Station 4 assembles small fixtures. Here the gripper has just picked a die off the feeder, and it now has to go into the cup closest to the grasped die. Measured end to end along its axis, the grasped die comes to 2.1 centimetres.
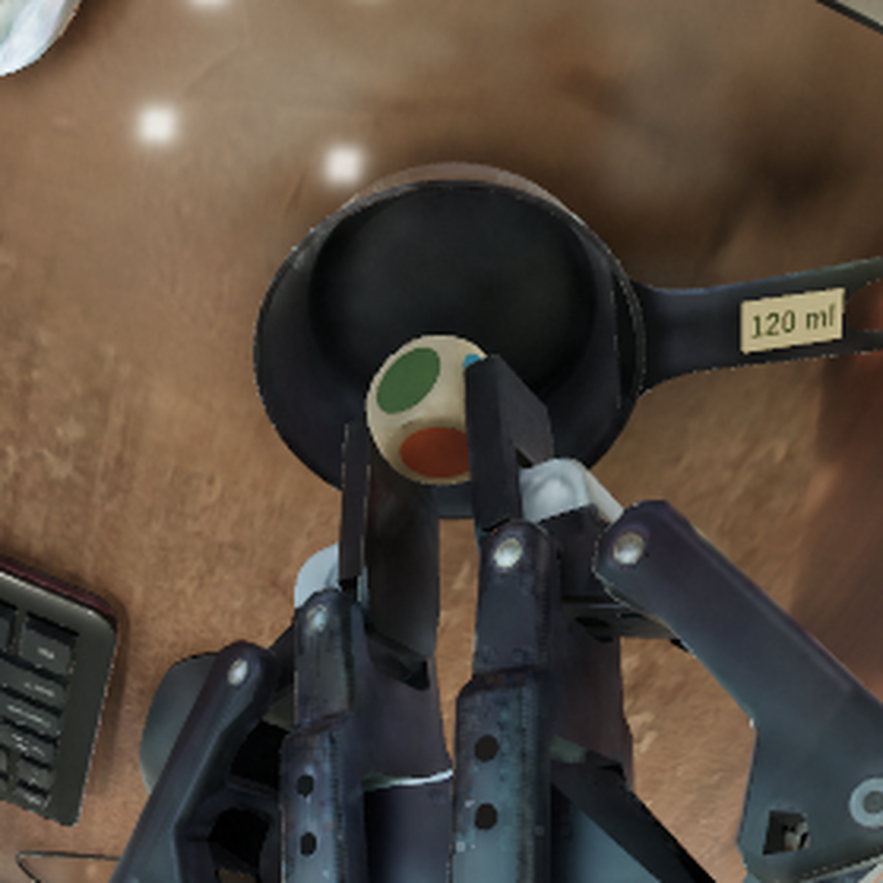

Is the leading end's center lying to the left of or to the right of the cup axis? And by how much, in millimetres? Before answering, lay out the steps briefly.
Leading end at [440, 371], cup at [448, 366]
Gap along the axis ≈ 10.3 mm
Pushed straight in, it lands at [441, 349]
Its miss has a component of 7.3 px to the left
Scale that way ≈ 4.69 px/mm
Offset = 7.3 / 4.69 = 1.6 mm
So: 1.6 mm left
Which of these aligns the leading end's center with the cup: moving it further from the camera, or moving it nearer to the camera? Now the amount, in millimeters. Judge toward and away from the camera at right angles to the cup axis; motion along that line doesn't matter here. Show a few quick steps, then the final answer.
Leading end at [440, 371], cup at [448, 366]
Gap along the axis ≈ 10.3 mm
Pushed straight in, it lands at [441, 349]
Its miss has a component of 16.9 px nearer to the camera
Scale that way ≈ 4.2 px/mm
Offset = 16.9 / 4.2 = 4.0 mm
So: 4.0 mm further
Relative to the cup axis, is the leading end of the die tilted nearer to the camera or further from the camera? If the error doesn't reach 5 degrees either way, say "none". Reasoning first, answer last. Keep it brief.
If it were straight, the die would be seen about 27° from end-on
It's seen about 46° from end-on
Its tail end leans 46 - 27 = 19° further from the camera, so its leading end points nearer to the camera
So: Nearer
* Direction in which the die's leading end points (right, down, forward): [0.04, -0.65, 0.75]
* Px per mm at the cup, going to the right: 4.7
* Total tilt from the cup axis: 19 degrees
